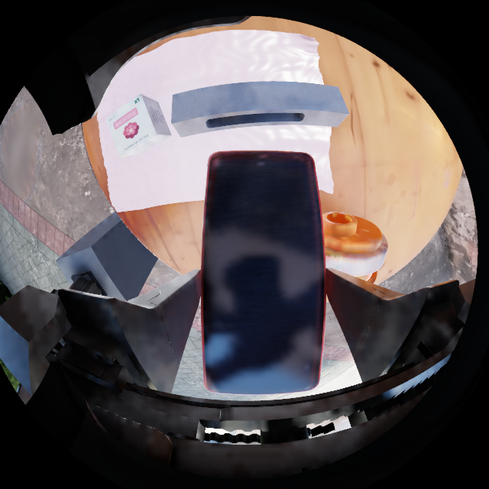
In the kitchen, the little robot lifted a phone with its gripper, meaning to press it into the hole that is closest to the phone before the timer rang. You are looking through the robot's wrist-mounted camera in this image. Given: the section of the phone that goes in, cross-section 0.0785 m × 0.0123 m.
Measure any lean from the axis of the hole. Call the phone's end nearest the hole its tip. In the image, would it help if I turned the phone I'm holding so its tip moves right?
No

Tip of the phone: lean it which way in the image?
Left

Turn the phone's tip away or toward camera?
toward

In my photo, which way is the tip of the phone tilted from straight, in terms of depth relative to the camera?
Away from the camera

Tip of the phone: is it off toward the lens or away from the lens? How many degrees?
Away from the lens, 14°
